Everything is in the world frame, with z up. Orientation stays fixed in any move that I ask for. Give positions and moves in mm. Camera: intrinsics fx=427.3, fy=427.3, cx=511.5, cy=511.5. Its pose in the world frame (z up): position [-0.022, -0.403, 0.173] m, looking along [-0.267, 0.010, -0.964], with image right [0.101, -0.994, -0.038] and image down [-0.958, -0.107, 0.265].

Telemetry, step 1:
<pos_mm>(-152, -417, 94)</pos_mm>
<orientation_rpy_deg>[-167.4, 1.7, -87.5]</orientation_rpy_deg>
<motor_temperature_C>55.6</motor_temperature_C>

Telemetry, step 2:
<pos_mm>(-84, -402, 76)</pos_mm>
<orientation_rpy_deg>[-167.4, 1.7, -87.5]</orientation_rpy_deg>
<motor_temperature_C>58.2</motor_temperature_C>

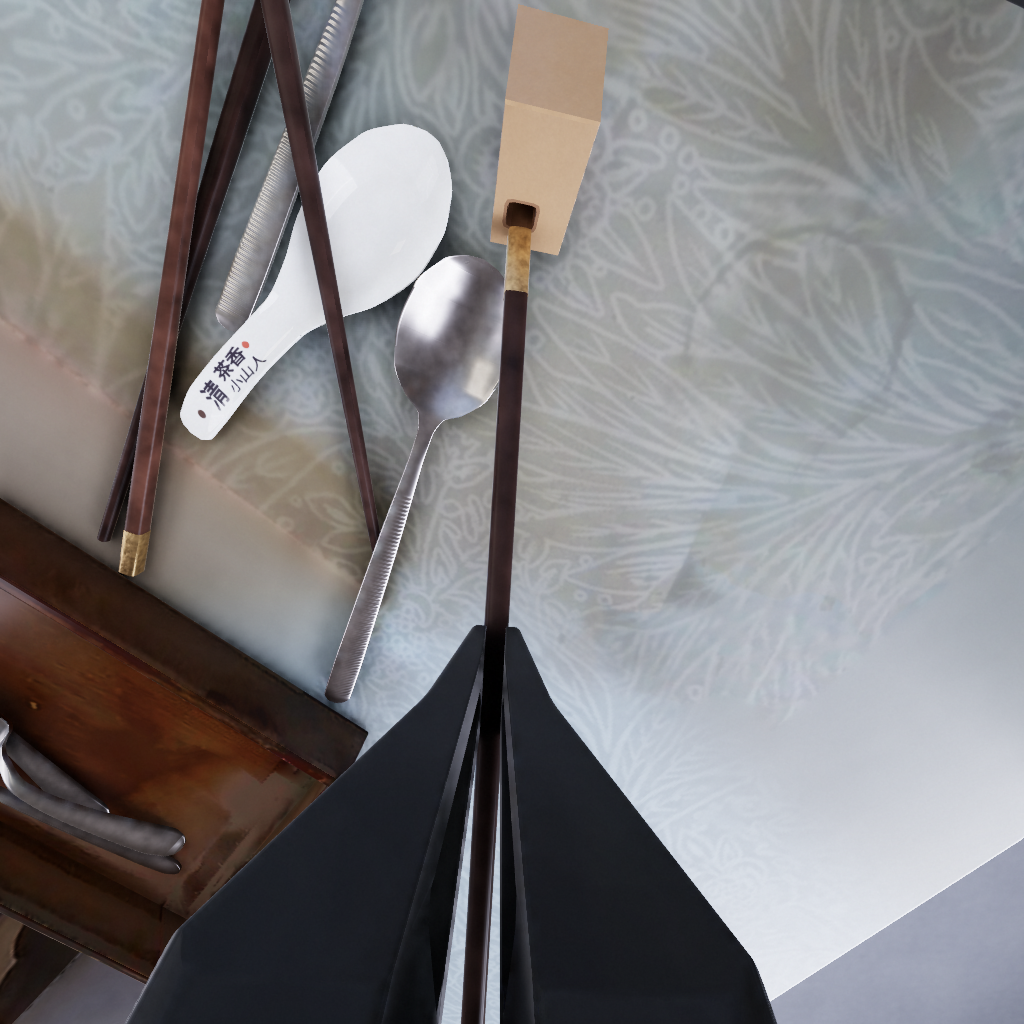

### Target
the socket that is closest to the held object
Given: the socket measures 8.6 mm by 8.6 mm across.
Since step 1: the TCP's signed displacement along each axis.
(68, 15, -18)
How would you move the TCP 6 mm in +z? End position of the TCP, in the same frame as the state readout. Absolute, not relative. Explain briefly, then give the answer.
Now at (-84, -402, 76)
Move by (0, 0, 6)
x: -84 + 0 = -84
y: -402 + 0 = -402
z: 76 + 6 = 82
=> (-84, -402, 82)
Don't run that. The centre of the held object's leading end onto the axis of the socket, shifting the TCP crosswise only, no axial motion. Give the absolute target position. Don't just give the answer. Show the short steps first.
Now at (-84, -402, 76)
Move by (2, 0, 4)
x: -84 + 2 = -82
y: -402 + 0 = -402
z: 76 + 4 = 80
=> (-82, -402, 80)
